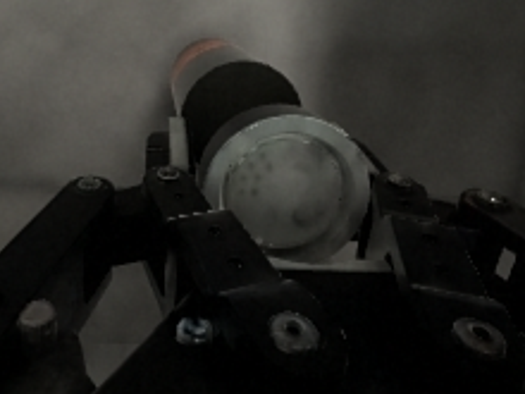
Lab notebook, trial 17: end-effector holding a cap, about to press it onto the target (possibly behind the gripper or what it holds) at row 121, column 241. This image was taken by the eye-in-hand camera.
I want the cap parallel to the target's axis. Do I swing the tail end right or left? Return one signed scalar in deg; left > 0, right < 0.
0.0
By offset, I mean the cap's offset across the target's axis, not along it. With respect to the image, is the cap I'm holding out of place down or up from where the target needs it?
down
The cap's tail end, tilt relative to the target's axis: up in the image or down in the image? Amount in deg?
0.0°
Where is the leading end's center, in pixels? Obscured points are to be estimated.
(273, 178)
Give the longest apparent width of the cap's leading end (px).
154
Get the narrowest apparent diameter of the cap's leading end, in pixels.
140
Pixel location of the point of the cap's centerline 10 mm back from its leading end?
(283, 193)
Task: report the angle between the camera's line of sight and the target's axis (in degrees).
18.3
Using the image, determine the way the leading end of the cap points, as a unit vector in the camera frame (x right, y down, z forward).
[-0.02, -0.25, 0.97]
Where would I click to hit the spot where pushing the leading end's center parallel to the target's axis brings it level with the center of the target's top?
(250, 140)
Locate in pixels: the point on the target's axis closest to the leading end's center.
(263, 155)
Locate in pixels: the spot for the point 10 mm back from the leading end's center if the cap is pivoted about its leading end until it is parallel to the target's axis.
(283, 193)
